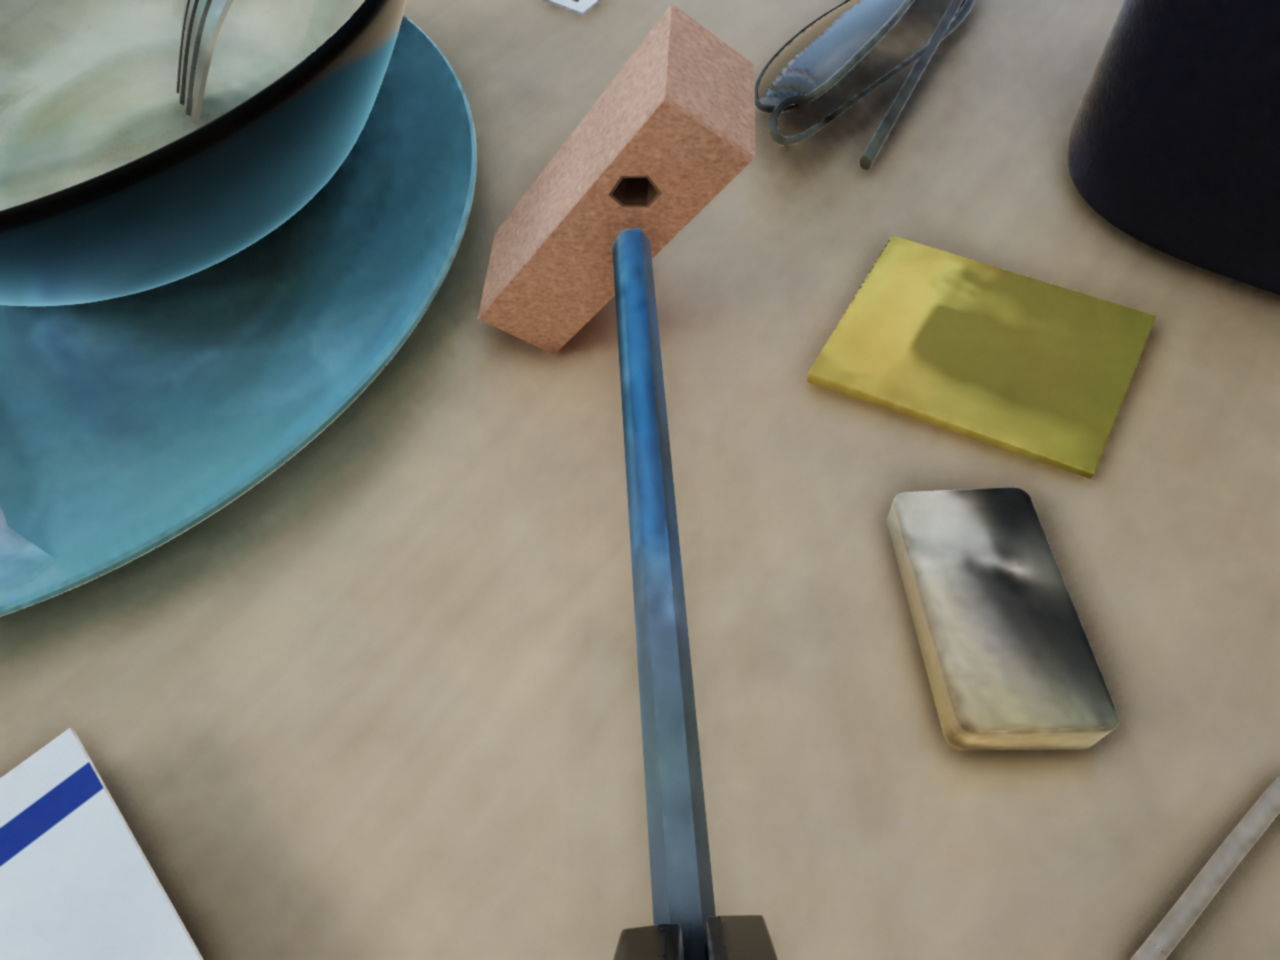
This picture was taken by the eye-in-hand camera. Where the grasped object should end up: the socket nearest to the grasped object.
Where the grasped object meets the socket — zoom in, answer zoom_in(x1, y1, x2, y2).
zoom_in(510, 140, 740, 370)
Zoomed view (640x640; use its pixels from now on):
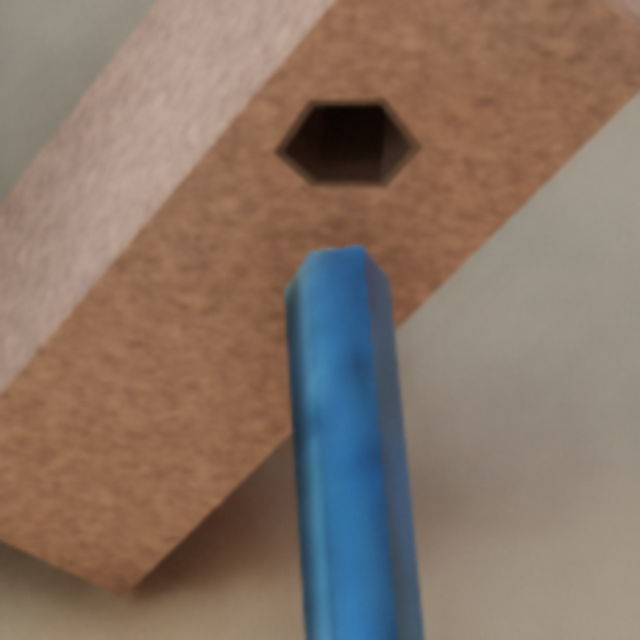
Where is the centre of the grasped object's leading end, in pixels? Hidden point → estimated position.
(336, 275)
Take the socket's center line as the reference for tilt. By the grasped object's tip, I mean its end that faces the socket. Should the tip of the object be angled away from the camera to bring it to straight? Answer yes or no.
no
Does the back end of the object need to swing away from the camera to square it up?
Yes
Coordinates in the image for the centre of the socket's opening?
(348, 144)
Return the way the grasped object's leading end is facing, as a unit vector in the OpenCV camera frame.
[-0.06, -0.83, 0.56]
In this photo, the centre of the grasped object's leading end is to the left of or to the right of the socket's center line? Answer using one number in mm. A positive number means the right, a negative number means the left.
0.0
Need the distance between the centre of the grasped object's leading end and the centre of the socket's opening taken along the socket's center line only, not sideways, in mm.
14.9
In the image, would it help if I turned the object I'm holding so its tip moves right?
Yes
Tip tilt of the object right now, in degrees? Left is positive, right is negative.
+6°
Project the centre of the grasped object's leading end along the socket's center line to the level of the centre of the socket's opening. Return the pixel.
(349, 135)
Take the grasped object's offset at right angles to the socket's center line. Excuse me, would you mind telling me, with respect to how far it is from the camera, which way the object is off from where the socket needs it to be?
Too near the camera
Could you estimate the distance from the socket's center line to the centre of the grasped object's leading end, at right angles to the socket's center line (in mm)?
0.8
